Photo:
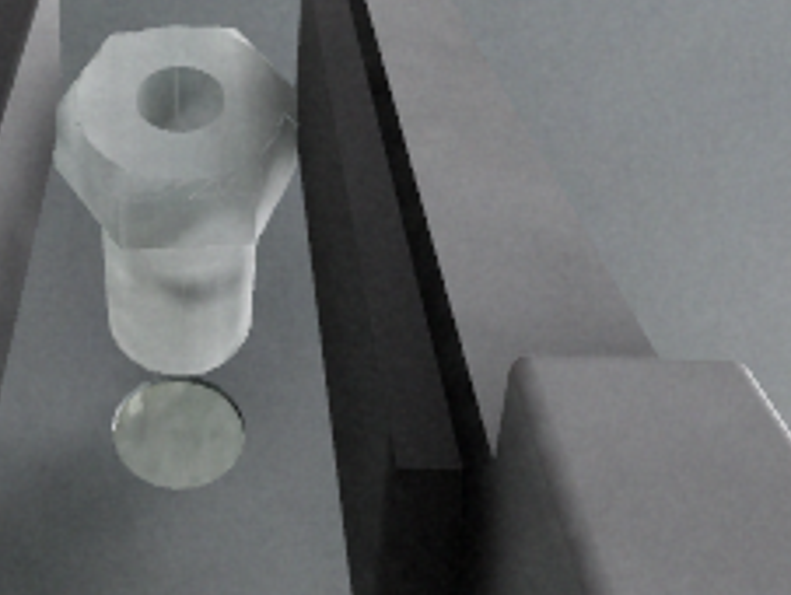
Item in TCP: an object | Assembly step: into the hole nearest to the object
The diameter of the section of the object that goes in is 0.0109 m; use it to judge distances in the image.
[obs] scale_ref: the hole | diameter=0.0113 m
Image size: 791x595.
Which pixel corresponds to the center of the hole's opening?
(178, 430)
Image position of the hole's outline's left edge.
(112, 429)
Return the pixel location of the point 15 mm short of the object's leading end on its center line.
(179, 197)
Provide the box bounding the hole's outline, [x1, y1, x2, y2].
[112, 375, 244, 489]
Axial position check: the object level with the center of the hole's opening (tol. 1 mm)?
No
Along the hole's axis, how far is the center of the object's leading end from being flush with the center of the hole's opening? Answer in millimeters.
15.3 mm
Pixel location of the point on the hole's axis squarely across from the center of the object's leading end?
(179, 315)
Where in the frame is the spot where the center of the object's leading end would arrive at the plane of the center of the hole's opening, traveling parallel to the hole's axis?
(179, 432)
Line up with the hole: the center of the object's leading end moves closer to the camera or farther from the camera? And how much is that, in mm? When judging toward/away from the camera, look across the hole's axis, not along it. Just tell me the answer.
0.2 mm farther
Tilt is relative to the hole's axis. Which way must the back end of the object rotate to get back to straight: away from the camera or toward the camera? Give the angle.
Away from the camera, 5.6°
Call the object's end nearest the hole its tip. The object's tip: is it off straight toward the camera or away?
Away, by 5.6°.
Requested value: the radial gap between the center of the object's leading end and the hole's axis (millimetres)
0.2
